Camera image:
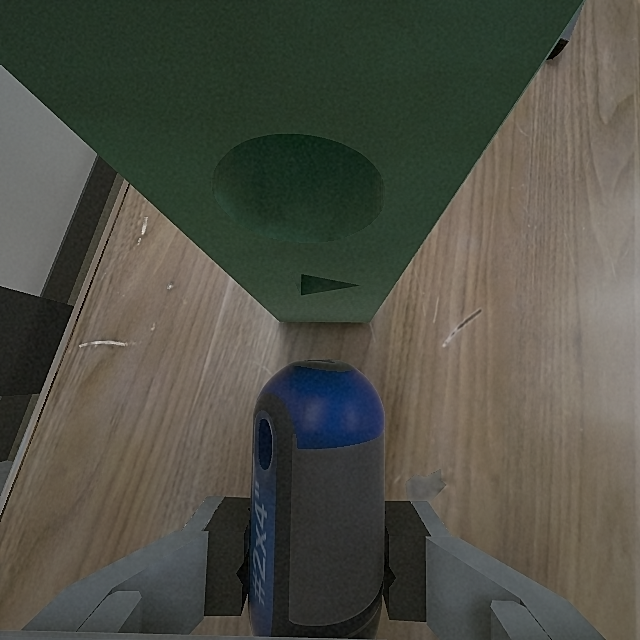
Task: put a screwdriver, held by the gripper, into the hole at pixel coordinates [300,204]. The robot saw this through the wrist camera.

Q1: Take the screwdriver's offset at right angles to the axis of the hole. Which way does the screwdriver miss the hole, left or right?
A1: right

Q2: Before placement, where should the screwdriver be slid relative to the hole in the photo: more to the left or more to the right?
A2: It should be slid more to the left.

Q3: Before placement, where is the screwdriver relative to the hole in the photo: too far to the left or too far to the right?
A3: It's too far to the right.

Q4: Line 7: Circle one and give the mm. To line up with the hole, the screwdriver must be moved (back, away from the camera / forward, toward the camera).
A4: Forward, toward the camera, 22 mm

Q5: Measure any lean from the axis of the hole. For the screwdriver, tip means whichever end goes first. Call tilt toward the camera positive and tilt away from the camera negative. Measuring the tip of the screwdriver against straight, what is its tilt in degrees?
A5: +7°

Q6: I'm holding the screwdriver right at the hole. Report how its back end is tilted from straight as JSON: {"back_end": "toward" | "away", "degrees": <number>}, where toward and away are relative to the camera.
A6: {"back_end": "away", "degrees": 7}

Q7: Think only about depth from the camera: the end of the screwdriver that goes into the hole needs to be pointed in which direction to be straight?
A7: Away from the camera
